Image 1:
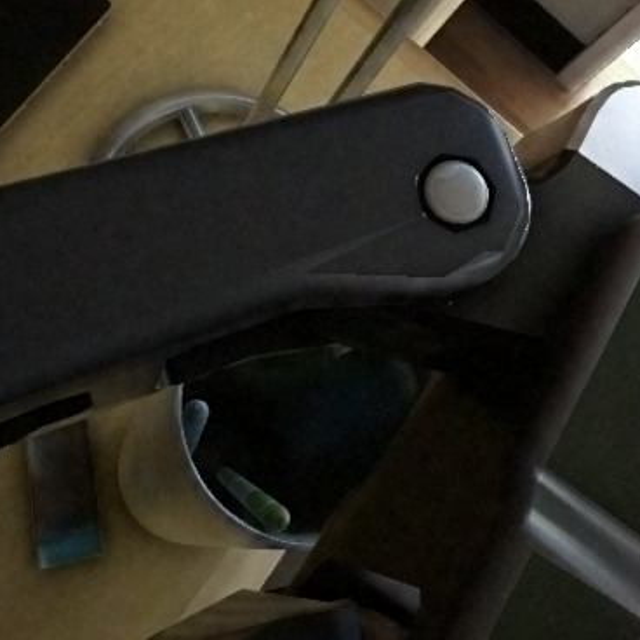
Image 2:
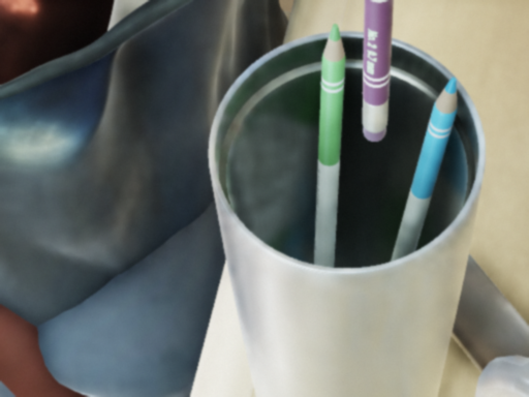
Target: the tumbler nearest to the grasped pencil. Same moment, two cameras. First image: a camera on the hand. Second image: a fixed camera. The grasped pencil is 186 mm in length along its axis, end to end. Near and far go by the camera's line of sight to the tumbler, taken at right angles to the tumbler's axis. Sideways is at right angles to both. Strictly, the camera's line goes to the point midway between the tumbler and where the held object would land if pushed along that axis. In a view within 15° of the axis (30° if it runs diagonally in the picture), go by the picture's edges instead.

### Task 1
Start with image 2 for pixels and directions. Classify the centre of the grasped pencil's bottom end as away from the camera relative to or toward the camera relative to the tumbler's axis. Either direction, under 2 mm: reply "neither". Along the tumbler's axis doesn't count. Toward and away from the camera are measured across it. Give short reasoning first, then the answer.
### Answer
Image 2: leading end at (374, 133), tumbler at (346, 147)
Image 1: leading end at (332, 346), tumbler at (317, 401)
Let g be the gap along the axis, d the offset away from image 2's camera, and s the offset to the right in image 2
s ≈ 7.7 mm
In image 2 it looks 3.8 mm out along the axis: 0.48 g + 0.88 d - 0.01 s = 3.8
In image 1 it looks 9.6 mm out along the axis: 0.32 g - 0.76 d - 0.57 s = 9.6
Solving: g = 23.6 mm, d = -8.5 mm
Final answer: Toward
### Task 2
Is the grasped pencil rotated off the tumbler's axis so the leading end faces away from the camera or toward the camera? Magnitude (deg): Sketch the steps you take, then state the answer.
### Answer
Leading end at (374, 133)
50 mm back along its center line: (377, 34)
If it were straight, that would be at (377, 33)
The difference has a component of 0.2 px toward the camera
At about 3.47 px/mm, that's 0.2 / 3.47 = 0.1 mm
Its back end leans asin(0.1 / 50) = 0° that way
Final answer: 0°
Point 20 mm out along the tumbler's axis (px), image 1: (339, 390)
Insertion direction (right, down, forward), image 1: [-0.42, 0.32, 0.85]
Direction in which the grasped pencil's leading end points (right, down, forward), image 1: [-0.42, 0.32, 0.85]
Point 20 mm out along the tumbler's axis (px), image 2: (346, 112)
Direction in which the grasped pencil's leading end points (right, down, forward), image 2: [0.04, 0.45, 0.89]
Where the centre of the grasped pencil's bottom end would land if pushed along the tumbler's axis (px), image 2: (373, 174)
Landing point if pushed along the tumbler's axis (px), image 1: (307, 363)
